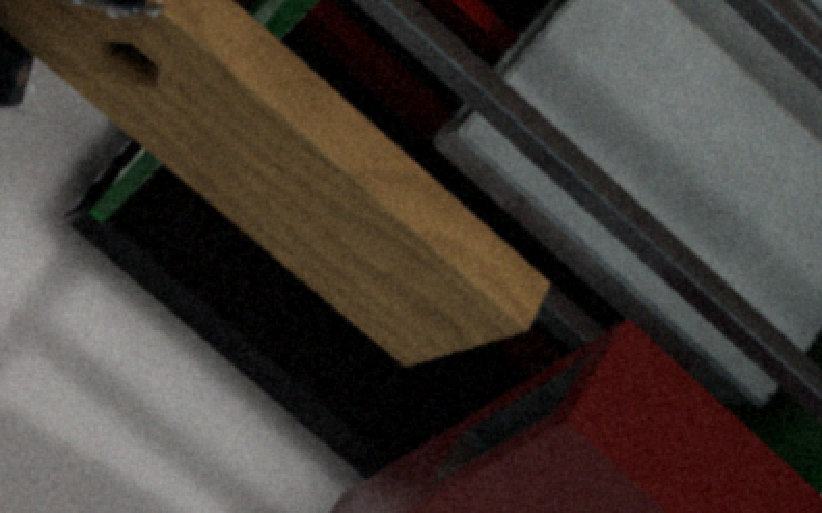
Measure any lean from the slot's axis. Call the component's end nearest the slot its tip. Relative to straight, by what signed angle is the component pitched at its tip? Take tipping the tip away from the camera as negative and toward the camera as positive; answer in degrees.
-12°
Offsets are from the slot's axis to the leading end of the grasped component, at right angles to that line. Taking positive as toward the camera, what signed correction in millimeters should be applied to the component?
-10.7 mm
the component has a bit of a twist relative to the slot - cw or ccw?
cw
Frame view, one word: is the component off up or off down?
up
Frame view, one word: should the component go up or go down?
down
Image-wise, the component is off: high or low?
High
